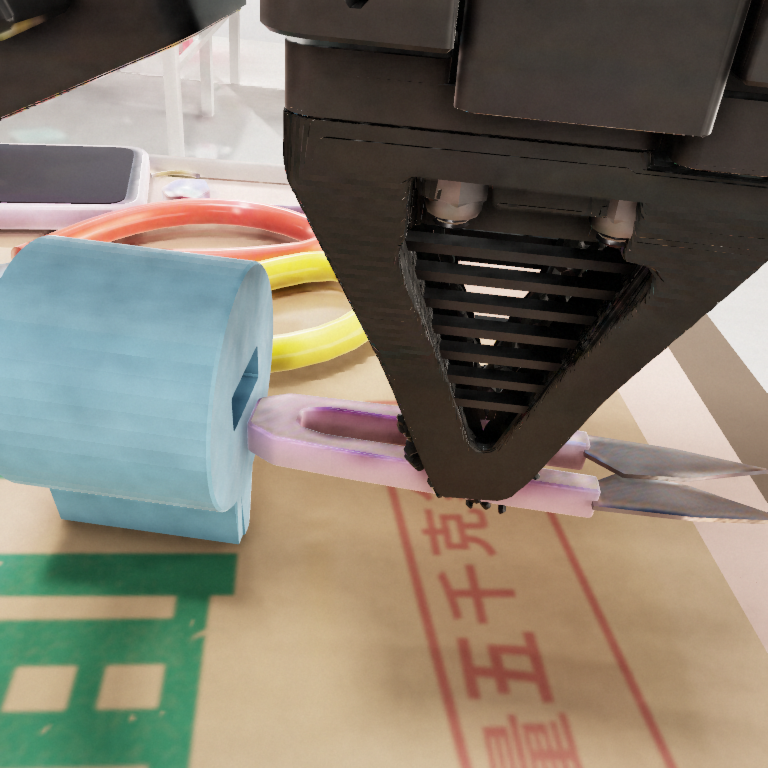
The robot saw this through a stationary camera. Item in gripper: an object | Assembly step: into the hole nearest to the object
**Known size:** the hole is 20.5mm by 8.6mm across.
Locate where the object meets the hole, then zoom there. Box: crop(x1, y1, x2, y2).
crop(100, 250, 410, 560)
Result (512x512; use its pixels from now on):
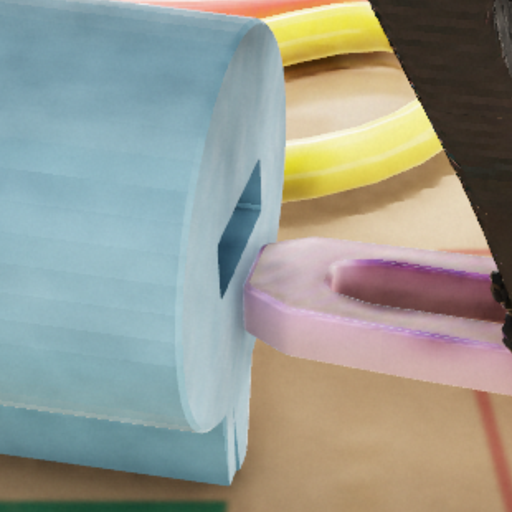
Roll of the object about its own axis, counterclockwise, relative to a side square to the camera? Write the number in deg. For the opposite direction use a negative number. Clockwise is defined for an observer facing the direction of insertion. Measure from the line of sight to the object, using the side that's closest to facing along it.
35.2
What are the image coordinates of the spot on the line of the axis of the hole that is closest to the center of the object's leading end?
(244, 226)
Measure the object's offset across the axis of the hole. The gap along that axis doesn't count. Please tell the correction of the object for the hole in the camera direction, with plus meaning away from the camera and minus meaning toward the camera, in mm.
-9.3 mm
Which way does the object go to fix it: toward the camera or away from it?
Toward the camera, 9.3 mm.
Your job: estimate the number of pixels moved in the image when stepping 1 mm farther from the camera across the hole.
1.8
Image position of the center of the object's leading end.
(251, 287)
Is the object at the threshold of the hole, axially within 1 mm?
yes
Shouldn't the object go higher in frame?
Yes
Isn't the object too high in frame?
No
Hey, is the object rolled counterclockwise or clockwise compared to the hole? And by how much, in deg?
2.4 degrees clockwise
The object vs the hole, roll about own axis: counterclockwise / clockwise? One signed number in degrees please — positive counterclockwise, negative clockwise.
-2.4
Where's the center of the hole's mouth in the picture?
(241, 226)
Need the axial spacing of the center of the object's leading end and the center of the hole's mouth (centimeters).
0.04
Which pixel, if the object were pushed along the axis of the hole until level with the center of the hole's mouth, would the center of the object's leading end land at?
(248, 286)
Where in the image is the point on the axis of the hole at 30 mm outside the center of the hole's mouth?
(494, 260)
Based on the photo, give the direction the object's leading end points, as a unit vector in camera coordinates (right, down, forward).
[-0.99, -0.14, 0.02]
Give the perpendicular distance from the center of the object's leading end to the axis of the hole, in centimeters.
1.17
